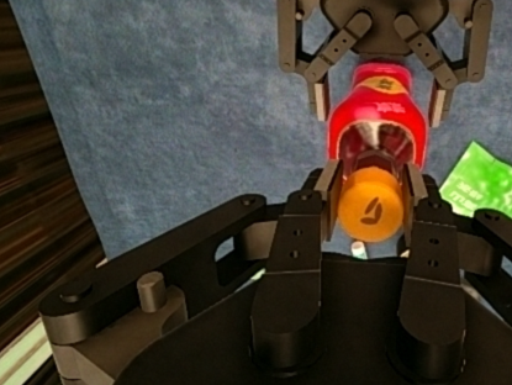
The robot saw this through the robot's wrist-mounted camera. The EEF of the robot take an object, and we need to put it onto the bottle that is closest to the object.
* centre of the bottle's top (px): (372, 188)
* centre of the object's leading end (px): (371, 196)
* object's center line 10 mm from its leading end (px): (370, 205)
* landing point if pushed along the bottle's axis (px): (371, 191)
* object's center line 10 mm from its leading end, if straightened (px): (370, 207)
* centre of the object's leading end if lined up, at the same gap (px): (372, 192)

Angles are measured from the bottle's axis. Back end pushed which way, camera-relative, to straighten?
Away from the camera.

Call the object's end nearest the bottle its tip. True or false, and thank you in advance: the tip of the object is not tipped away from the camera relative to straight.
False
